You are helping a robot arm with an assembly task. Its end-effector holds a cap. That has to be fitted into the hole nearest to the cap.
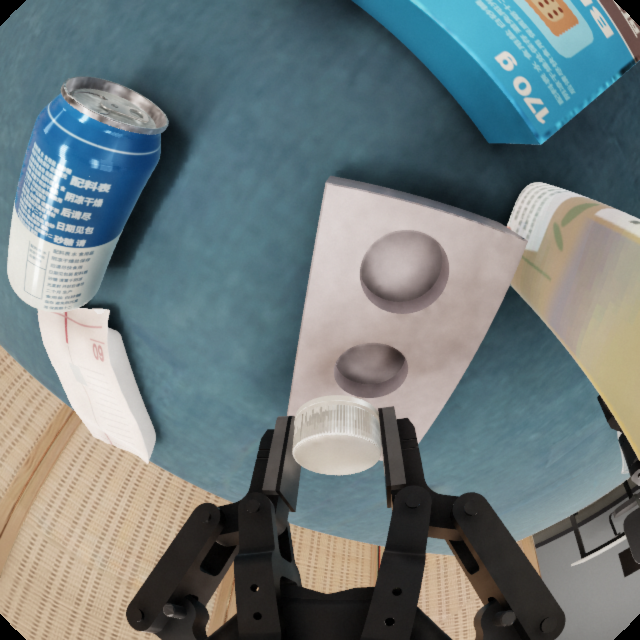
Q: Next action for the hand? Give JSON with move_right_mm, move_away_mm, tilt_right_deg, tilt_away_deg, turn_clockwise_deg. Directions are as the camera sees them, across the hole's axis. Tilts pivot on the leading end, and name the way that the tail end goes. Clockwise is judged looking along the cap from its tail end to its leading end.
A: {"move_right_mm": 15.6, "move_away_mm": -1.0, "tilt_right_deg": -2, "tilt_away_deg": -3, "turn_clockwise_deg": 0}
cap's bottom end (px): [337, 421]
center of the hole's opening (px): [371, 372]
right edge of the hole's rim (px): [408, 371]
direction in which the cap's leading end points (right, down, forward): [0.06, -0.58, 0.81]
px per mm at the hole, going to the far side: 1.5
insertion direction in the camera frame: [0.09, -0.54, 0.84]
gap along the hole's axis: 30.4 mm
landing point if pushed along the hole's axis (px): [340, 374]
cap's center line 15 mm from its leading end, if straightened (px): [335, 450]
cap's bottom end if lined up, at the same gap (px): [373, 420]
